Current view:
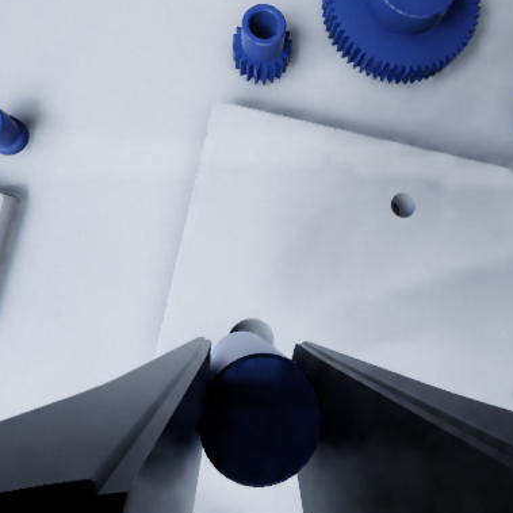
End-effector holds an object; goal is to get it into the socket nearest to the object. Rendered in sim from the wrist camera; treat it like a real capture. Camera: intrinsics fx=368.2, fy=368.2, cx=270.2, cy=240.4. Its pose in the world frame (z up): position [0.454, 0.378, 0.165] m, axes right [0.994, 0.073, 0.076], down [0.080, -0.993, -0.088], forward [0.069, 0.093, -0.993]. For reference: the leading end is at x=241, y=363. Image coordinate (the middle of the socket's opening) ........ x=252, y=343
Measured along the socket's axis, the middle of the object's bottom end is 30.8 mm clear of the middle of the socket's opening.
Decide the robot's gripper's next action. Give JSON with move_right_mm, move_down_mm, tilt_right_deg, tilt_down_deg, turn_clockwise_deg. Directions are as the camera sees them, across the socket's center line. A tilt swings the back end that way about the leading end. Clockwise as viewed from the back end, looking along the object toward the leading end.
{"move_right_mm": 3.6, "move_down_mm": 0.8, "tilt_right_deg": -3, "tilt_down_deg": 5, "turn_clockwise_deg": 0}

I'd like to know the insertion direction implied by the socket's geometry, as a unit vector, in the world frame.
[0.00, 0.00, -1.00]

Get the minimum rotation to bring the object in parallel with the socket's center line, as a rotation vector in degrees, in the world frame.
[6, -3, 0]

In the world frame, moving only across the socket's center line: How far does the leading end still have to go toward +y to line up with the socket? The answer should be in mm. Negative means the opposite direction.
-1

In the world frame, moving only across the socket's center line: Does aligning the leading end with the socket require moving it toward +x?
yes

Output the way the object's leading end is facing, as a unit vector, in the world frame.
[-0.05, -0.10, -0.99]
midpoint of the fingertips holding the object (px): x=246, y=358
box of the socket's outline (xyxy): [227, 318, 276, 368]
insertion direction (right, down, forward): [-0.08, 0.09, 0.99]
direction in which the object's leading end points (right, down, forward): [-0.13, 0.18, 0.97]
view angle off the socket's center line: 10.6 degrees
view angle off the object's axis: 8.6 degrees
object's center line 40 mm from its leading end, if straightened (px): x=239, y=428
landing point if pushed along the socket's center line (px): x=241, y=341
